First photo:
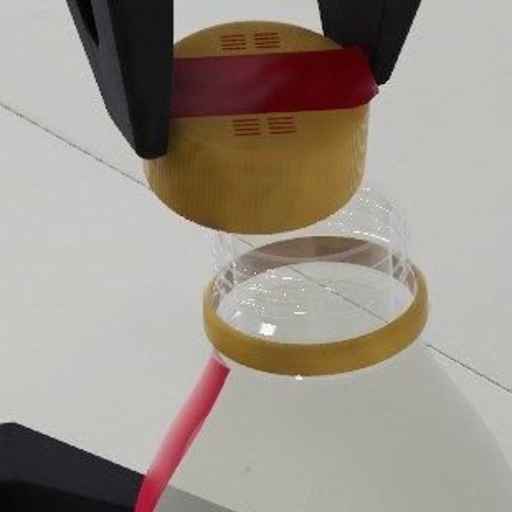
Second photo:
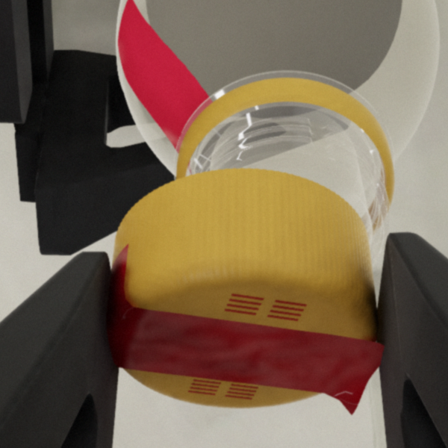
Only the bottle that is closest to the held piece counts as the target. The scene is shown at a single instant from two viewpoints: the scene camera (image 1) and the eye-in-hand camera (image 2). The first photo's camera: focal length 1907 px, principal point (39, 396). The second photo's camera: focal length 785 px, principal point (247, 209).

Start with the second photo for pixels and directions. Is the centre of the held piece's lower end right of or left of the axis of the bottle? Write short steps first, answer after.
Leading end at (241, 255), bottle at (288, 241)
Gap along the axis ≈ 8.1 mm
Pushed straight on, it lands at (243, 215)
Its miss has a component of 44.7 px left
Scale that way ≈ 7.85 px/mm
Offset = 44.7 / 7.85 = 5.7 mm
=> left
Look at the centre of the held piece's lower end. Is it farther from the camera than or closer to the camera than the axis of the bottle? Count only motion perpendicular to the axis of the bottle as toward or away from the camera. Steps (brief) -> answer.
The second photo: leading end at (241, 255), bottle at (288, 241)
The first photo: leading end at (253, 159), bottle at (309, 215)
Let g be the gap along the axis, d the offset away from the second photo's camera, and s the offset to the right in the second photo
s ≈ -5.7 mm
In the second photo it looks 1.4 mm out along the axis: 0.61 g + 0.79 d + 0.04 s = 1.4
In the first photo it looks 8.0 mm out along the axis: 0.87 g - 0.46 d + 0.18 s = 8.0
Solving: g = 8.1 mm, d = -4.2 mm
=> closer
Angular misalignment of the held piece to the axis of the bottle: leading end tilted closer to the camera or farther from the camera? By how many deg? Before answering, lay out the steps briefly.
Leading end at (241, 255)
10 mm back along its center line: (242, 328)
If it were straight, that would be at (239, 314)
The difference has a component of 16.2 px farther from the camera
At about 6.77 px/mm, that's 16.2 / 6.77 = 2.4 mm
Its tail end leans asin(2.4 / 10) = 14° that way, so its leading end points closer to the camera
=> closer, 14°
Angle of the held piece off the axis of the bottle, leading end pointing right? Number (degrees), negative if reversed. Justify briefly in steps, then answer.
Leading end at (241, 255)
10 mm back along its center line: (242, 328)
If it were straight, that would be at (239, 314)
The difference has a component of 2.0 px right
At about 9.24 px/mm, that's 2.0 / 9.24 = 0.2 mm
Its tail end leans asin(0.2 / 10) = 1° that way, so its leading end points left
=> -1
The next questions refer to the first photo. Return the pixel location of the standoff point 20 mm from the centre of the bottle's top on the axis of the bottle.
(299, 80)
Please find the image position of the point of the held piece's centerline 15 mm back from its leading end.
(257, 70)
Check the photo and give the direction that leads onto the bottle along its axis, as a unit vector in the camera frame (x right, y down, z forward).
[0.14, 0.81, 0.56]
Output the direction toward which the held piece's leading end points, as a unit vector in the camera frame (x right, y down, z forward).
[0.05, 0.67, 0.74]
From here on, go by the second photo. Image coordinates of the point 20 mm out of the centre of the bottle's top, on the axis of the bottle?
(293, 355)
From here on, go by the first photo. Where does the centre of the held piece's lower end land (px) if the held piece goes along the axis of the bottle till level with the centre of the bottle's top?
(257, 211)
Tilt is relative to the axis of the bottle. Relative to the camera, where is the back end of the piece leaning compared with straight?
Toward the camera
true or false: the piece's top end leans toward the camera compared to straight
true
